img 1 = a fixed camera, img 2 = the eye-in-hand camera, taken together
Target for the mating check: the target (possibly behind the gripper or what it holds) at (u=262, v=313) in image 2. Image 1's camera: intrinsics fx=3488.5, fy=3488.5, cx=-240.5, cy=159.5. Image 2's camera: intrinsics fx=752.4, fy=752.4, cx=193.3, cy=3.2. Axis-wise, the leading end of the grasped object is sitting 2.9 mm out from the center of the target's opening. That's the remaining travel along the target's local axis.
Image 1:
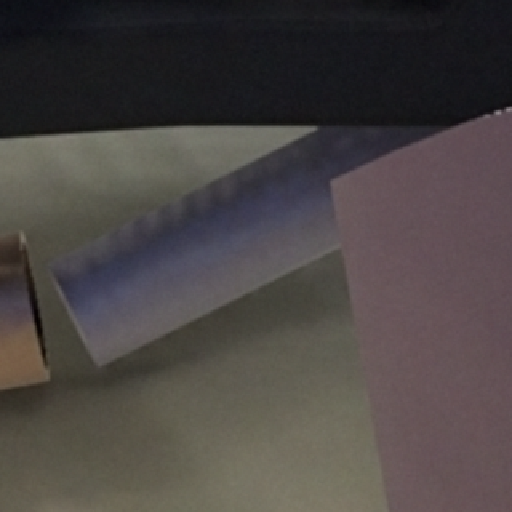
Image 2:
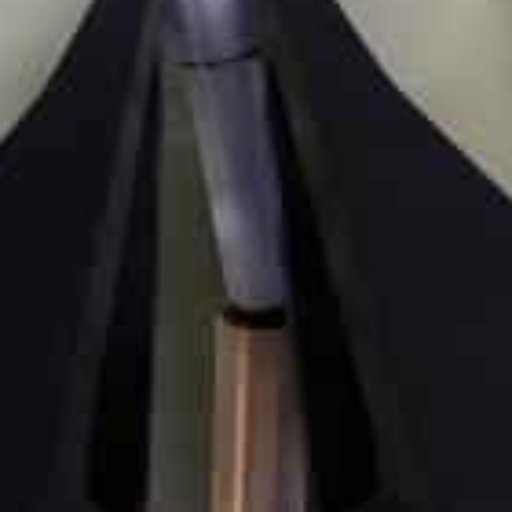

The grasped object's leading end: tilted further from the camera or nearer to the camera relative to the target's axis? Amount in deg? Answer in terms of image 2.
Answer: 13 degrees further
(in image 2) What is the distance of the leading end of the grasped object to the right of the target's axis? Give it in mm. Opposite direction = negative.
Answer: -0.2
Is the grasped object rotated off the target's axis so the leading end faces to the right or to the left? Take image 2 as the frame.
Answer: Right
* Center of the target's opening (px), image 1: (34, 305)
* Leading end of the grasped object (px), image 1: (71, 315)
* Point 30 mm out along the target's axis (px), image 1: (381, 243)
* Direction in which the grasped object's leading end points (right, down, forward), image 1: [-0.90, 0.44, 0.02]
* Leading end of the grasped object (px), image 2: (261, 289)
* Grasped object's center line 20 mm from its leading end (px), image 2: (239, 165)
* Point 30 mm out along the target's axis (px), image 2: (266, 108)
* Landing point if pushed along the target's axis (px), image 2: (261, 309)
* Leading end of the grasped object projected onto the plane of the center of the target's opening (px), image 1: (38, 321)
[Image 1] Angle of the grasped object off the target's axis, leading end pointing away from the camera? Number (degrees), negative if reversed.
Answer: -5
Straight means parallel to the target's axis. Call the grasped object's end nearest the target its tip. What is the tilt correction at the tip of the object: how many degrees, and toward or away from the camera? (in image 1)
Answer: 5° away from the camera
